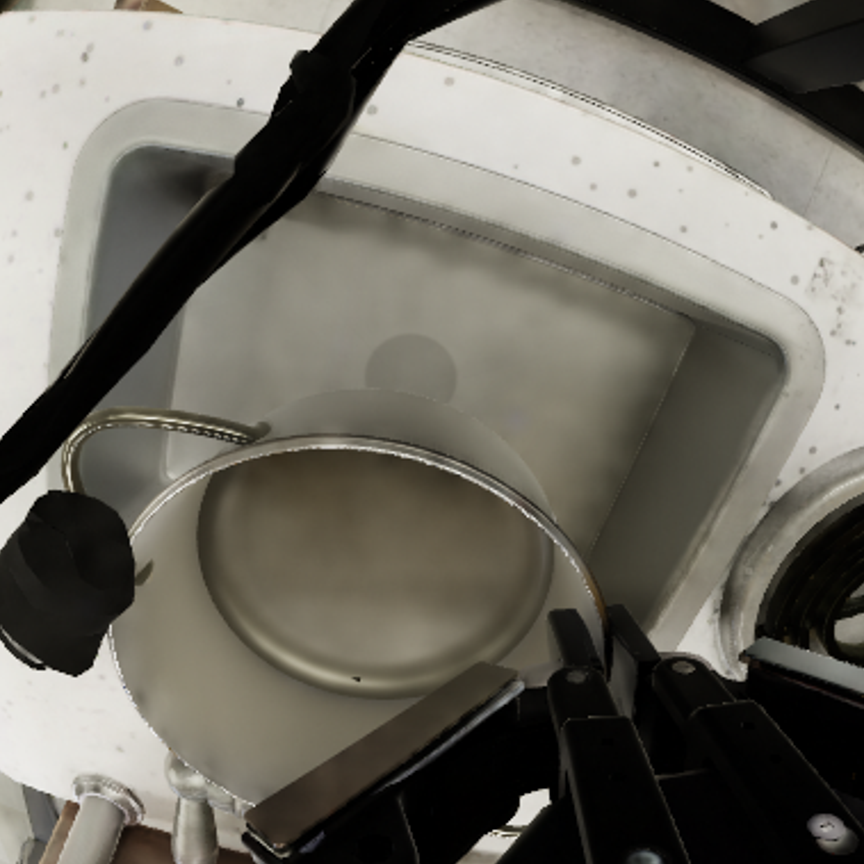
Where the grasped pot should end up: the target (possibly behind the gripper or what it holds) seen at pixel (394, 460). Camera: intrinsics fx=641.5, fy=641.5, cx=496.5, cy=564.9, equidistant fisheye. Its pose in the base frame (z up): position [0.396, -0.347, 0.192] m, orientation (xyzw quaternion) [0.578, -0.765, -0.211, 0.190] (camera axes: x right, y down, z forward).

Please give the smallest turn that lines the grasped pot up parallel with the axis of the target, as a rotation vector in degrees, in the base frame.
[-1, 0, 0]

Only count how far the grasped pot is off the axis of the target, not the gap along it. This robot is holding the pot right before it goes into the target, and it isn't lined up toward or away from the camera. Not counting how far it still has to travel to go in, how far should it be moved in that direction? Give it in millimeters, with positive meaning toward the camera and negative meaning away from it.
+28 mm

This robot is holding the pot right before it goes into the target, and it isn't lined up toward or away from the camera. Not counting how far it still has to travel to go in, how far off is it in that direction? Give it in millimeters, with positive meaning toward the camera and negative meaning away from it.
-28 mm

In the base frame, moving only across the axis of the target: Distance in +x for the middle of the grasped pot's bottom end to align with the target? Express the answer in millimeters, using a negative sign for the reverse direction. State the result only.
24

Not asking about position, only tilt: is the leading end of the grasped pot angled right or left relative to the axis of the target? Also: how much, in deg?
Left, 1 deg

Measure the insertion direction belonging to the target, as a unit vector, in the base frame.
[0.00, 0.00, -1.00]

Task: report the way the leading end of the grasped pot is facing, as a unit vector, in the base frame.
[0.00, 0.01, -1.00]

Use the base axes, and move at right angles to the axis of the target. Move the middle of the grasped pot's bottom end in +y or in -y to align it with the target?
-y
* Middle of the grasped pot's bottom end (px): [373, 555]
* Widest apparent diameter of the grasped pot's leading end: 314 px
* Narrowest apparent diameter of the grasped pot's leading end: 270 px
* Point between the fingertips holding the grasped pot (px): [587, 636]
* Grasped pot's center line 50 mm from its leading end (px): [354, 656]
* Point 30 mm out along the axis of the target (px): [384, 503]
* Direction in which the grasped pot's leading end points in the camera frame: [-0.06, -0.54, 0.84]
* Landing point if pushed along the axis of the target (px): [378, 534]
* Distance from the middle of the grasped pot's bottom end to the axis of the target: 28 mm
